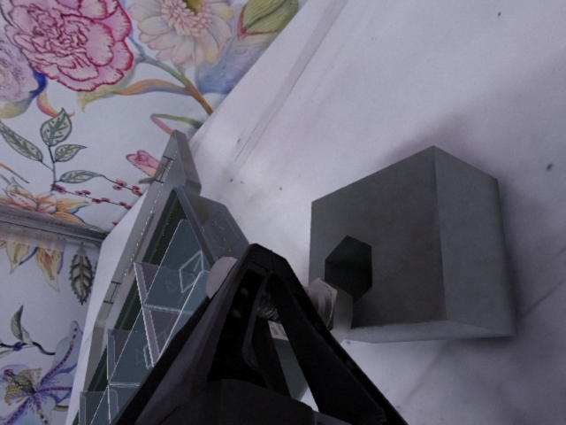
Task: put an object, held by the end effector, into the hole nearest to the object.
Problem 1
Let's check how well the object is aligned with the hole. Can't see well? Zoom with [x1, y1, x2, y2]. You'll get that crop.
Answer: [120, 105, 440, 425]
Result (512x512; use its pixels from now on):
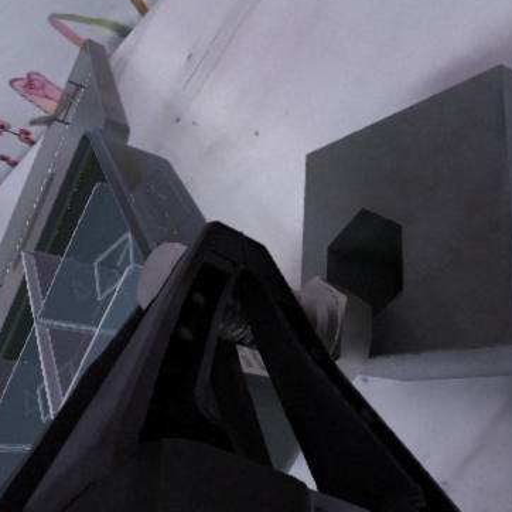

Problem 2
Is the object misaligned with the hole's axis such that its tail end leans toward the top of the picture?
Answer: yes

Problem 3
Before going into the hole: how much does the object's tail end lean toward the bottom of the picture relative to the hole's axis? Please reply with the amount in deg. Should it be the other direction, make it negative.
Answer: -7

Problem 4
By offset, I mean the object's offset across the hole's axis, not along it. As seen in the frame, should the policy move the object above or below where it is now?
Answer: Above

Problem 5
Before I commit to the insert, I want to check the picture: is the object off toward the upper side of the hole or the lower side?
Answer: It's off toward the lower side in the picture.

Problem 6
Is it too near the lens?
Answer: Yes

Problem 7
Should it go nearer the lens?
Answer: No
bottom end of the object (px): (337, 341)
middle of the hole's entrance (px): (362, 266)
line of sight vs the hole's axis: 49°
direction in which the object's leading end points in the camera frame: [0.78, 0.38, 0.49]
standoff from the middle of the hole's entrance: 0.61 cm
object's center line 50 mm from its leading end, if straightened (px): (145, 307)
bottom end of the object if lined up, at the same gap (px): (343, 261)
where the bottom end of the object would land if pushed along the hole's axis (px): (356, 345)
